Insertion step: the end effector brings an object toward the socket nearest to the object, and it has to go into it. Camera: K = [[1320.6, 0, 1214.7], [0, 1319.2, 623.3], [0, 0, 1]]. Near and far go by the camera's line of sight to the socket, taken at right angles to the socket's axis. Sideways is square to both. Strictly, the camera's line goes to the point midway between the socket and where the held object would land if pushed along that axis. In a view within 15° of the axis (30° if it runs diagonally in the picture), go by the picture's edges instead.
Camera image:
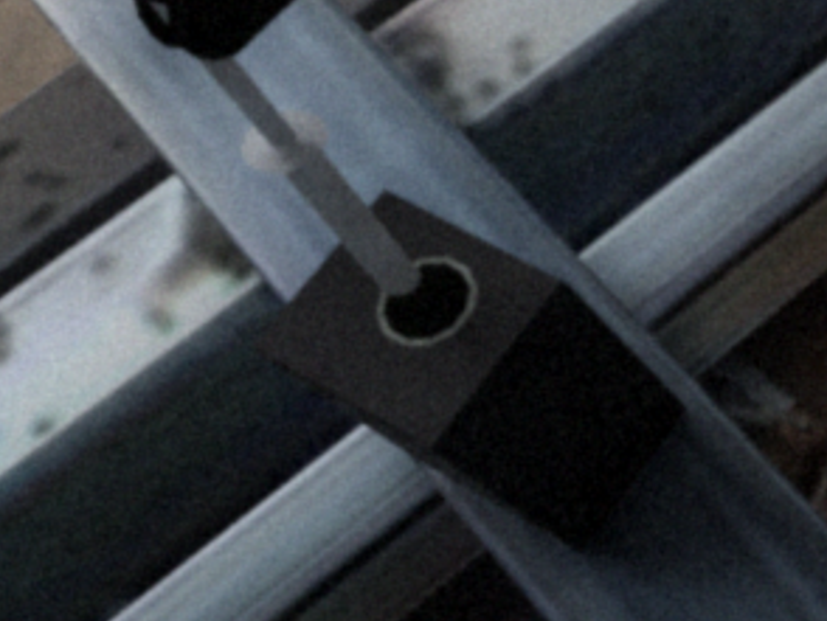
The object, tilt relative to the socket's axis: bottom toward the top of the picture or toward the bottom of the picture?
down
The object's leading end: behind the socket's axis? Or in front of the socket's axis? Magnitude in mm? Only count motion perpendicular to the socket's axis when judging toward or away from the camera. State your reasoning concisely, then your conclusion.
Bottom at (401, 280), socket at (426, 300)
Gap along the axis ≈ 0.9 mm
Pushed straight in, it lands at (405, 284)
Its miss has a component of 26.9 px away from the viewer
Scale that way ≈ 6.44 px/mm
Offset = 26.9 / 6.44 = 4.2 mm
So: behind, 4.2 mm
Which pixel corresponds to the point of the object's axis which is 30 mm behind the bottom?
(251, 101)
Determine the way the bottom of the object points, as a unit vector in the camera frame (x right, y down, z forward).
[-0.04, 0.39, 0.92]
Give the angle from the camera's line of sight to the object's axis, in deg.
46°
